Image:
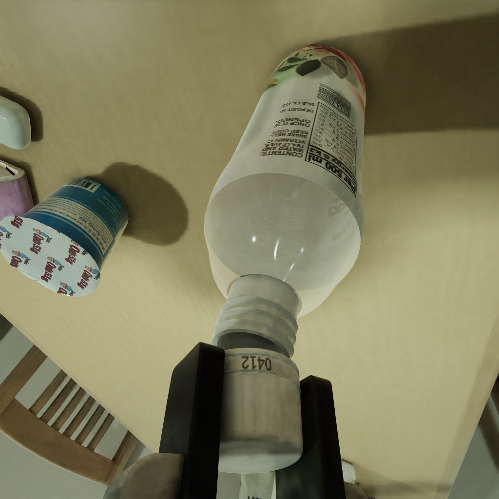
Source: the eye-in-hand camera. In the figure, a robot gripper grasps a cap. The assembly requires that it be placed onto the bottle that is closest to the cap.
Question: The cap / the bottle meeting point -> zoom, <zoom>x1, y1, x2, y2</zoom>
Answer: <zoom>140, 279, 360, 499</zoom>
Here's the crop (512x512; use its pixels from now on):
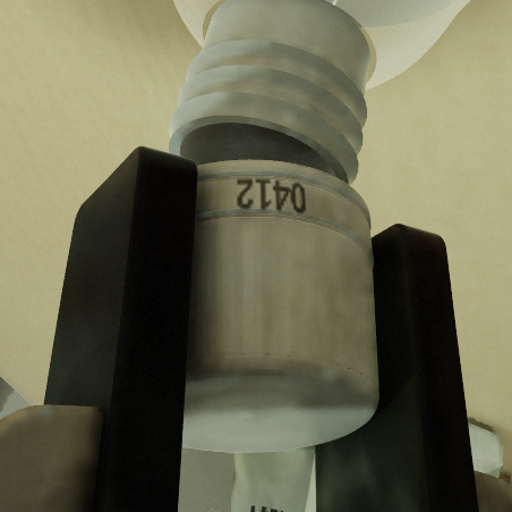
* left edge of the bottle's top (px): [167, 144]
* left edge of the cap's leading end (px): [125, 217]
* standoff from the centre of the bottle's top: 6.1 mm
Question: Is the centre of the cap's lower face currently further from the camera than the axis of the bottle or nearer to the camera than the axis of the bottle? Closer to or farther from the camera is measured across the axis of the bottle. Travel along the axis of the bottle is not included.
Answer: further
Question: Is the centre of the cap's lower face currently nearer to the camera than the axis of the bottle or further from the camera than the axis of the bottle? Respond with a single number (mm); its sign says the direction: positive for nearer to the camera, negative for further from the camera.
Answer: -3.3
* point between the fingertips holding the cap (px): [262, 218]
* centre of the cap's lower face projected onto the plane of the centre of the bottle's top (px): [258, 182]
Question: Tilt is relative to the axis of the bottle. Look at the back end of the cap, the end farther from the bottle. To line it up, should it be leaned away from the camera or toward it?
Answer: Away
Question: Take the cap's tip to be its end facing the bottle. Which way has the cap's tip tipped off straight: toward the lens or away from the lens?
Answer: Away from the lens, by 3°.
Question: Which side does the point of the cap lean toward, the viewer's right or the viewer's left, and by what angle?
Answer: The viewer's left, 14°
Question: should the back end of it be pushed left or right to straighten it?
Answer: left
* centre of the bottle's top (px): [257, 169]
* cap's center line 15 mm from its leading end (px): [249, 340]
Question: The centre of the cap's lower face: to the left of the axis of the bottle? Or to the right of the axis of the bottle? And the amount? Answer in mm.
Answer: 0.6 mm right
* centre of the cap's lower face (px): [247, 223]
